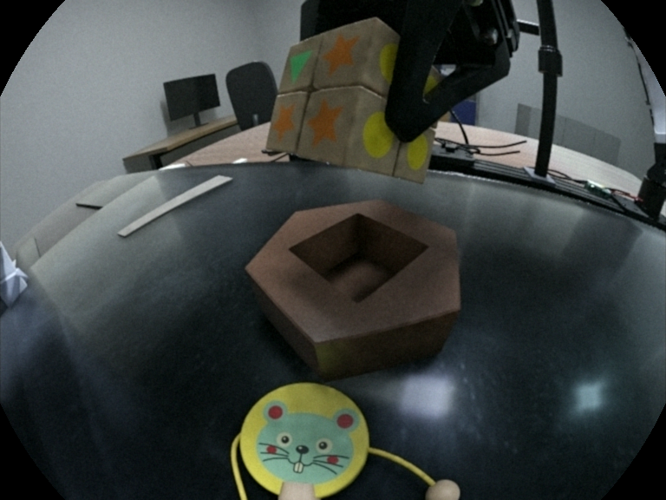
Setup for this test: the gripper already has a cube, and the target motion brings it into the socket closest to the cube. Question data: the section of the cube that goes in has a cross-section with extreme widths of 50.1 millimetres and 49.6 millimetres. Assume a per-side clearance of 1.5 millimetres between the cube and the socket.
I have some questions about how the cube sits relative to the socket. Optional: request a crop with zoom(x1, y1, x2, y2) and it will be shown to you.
zoom(150, 20, 530, 400)
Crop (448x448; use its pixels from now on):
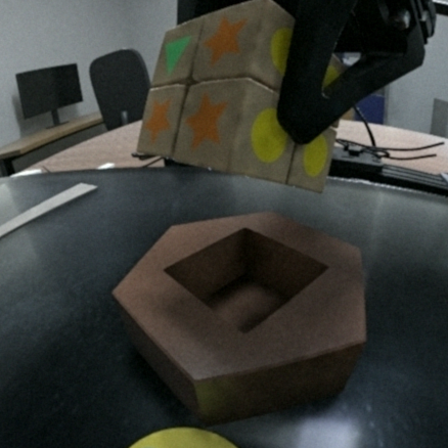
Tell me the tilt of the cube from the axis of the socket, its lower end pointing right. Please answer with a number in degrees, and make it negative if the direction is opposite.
-16
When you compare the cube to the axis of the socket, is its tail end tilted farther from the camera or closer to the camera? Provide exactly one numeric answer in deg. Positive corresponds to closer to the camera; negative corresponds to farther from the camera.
-18
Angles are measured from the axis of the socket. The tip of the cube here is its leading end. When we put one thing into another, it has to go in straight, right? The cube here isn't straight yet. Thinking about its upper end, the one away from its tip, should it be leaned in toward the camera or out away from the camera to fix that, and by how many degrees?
In toward the camera, 18 degrees.
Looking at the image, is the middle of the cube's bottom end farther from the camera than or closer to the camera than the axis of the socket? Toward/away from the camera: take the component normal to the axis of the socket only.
closer
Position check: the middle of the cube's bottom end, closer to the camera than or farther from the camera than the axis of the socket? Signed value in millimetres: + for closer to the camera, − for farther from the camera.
+1.8
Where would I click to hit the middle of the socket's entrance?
(245, 268)
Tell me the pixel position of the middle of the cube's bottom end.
(228, 172)
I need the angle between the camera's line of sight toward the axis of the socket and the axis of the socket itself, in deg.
53
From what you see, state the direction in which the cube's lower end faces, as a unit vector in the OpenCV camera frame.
[-0.22, 0.92, 0.33]
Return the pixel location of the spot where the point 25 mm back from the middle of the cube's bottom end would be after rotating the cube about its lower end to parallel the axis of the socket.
(223, 101)
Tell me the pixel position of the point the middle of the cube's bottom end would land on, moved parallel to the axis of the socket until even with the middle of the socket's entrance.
(234, 271)
